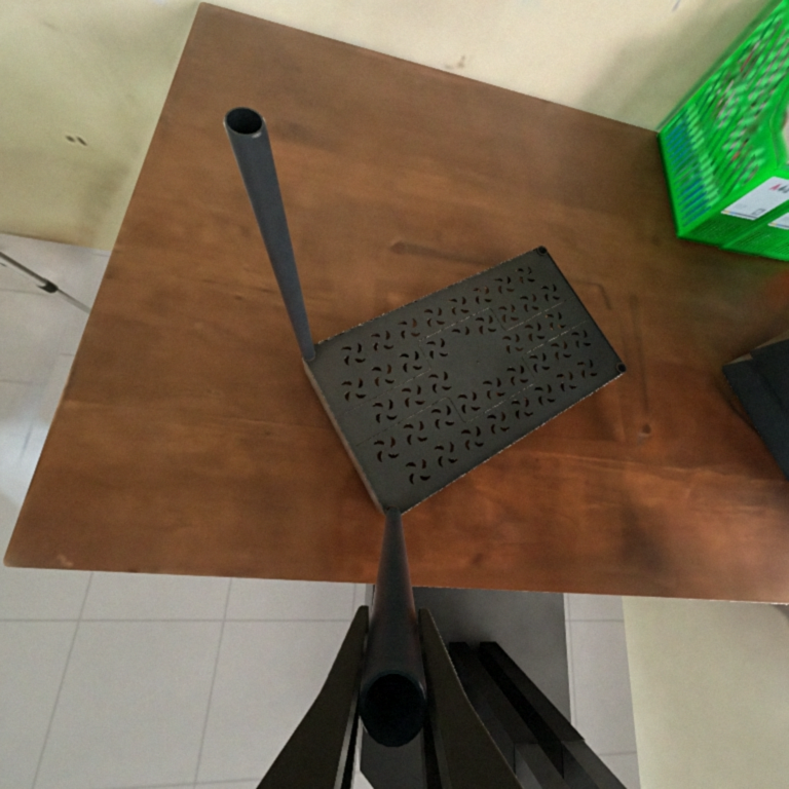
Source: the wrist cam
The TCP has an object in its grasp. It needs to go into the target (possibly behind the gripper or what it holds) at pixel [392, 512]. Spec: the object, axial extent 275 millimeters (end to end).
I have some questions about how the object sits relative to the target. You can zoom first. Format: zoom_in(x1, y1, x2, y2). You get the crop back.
zoom_in(340, 460, 450, 570)
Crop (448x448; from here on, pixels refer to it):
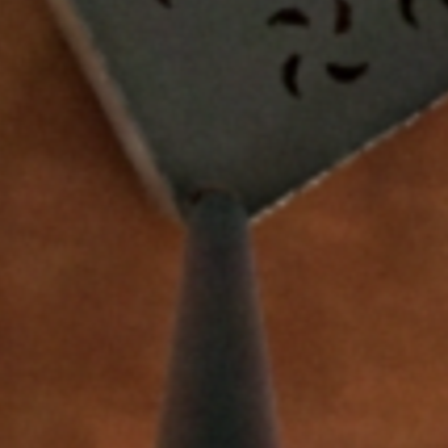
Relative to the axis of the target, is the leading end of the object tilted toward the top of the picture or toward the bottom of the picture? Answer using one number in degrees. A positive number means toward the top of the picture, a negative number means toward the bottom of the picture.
1
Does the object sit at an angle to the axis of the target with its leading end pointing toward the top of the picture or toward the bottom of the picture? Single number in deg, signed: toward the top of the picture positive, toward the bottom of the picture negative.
1
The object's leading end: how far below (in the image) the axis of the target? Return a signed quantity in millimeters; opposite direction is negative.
0.7
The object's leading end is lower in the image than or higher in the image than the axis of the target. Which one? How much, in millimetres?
0.7 mm lower
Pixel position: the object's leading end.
x=218, y=216
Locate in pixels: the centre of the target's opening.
x=212, y=211
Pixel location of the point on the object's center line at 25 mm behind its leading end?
x=217, y=232
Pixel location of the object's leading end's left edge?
x=194, y=216
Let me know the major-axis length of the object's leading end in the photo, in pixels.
50
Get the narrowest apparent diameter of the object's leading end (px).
47
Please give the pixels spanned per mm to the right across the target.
3.7
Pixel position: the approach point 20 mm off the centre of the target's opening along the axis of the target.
x=225, y=221
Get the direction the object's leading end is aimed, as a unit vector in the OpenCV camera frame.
[0.00, 0.21, 0.98]
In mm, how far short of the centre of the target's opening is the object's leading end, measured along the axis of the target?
Unclear from nearly end-on: probably 0 to 22 mm. A look from the side would help.
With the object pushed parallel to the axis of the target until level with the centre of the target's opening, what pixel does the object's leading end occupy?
x=215, y=214
